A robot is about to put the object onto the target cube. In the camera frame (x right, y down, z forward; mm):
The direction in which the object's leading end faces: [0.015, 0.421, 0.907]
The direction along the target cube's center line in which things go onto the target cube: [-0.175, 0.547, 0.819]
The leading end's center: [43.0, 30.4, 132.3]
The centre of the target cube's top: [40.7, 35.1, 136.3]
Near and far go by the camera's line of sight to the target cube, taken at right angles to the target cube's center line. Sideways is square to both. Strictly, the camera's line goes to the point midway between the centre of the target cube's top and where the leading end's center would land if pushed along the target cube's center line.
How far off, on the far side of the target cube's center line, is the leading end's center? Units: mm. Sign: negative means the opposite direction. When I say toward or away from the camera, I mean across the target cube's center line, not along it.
+2.1
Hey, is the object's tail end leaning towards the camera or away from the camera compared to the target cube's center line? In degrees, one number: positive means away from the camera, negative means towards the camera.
-14
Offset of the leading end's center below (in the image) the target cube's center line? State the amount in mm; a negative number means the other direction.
-0.7
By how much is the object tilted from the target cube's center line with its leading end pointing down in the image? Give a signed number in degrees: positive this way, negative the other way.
-1
